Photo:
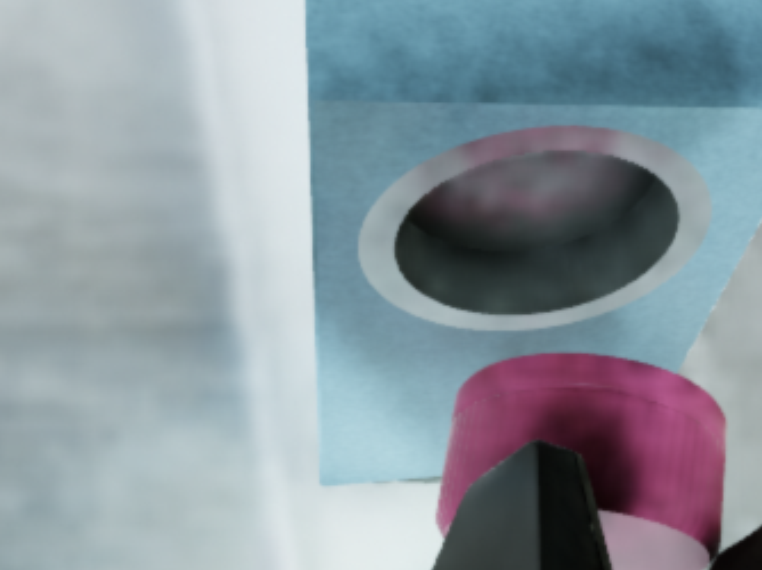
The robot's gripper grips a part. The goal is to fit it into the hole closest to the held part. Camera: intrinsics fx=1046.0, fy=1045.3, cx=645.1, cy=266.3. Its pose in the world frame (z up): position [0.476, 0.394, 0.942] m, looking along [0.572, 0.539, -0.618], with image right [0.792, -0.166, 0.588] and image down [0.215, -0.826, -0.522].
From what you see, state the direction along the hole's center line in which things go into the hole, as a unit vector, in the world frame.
[-0.03, 1.00, 0.00]

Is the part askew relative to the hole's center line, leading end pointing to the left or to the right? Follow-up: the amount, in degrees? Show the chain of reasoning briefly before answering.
Leading end at [591, 413]
10 mm back along its center line: [582, 496]
If it were straight, that would be at [606, 495]
The difference has a component of 24.1 px to the left
At about 9.14 px/mm, that's 24.1 / 9.14 = 2.6 mm
Its tail end leans asin(2.6 / 10) = 15° that way, so its leading end points to the right
Answer: 15 degrees right

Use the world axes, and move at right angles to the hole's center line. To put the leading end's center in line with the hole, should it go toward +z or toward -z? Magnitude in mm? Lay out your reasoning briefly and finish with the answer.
Move to the right ≈ -2.4 mm, along [0.79, 0.03, 0.62]
Move away from the viewer ≈ -13.6 mm, along [0.61, 0.02, -0.79]
z: -2.4 × 0.62 + -13.6 × -0.79 = 9.3 mm
Answer: 9.3 mm +z

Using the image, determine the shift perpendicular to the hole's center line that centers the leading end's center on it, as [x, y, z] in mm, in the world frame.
[-10.2, -0.3, 9.3]

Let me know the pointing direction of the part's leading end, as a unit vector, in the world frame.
[0.18, 0.97, 0.16]

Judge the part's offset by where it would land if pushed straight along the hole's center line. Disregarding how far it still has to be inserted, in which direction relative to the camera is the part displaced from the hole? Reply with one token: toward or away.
away

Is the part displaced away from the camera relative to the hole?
Yes

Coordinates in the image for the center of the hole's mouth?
[540, 241]

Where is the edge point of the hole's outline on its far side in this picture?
[553, 311]

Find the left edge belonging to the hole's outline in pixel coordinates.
[397, 266]

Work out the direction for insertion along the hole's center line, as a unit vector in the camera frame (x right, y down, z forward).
[-0.19, -0.83, 0.52]

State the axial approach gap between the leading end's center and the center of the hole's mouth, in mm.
15.4

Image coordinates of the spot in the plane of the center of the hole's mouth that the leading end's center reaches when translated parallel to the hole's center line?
[570, 299]

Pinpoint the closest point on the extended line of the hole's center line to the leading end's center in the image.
[560, 363]
